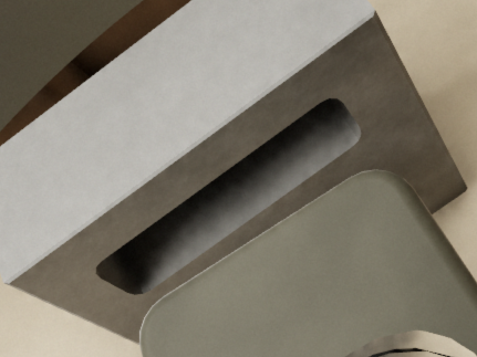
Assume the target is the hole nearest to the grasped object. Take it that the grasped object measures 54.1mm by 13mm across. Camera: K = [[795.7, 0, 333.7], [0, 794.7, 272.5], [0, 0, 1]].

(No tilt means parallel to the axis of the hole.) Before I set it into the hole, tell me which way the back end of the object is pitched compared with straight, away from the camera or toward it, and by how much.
Away from the camera by 5°

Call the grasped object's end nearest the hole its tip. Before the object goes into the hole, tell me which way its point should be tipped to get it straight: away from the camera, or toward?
Away

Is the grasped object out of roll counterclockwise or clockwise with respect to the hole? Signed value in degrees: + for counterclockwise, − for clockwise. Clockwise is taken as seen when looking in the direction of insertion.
-4

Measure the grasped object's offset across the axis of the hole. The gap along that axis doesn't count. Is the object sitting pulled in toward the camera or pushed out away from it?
Pulled in toward the camera, 7.1 mm.

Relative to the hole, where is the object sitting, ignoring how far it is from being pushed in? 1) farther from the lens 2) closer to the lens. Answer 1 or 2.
2

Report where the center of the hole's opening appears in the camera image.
(230, 202)

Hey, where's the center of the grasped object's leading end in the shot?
(264, 245)

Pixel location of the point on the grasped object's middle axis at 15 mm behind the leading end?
(302, 314)

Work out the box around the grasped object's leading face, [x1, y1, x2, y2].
[143, 164, 380, 321]

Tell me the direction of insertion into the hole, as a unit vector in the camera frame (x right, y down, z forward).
[-0.44, -0.75, 0.49]

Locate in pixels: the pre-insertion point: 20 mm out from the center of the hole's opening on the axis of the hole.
(271, 279)

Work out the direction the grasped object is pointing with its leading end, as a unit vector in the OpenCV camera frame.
[-0.46, -0.79, 0.41]

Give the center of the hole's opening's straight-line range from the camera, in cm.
15.7 cm

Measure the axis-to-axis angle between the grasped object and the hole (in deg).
5
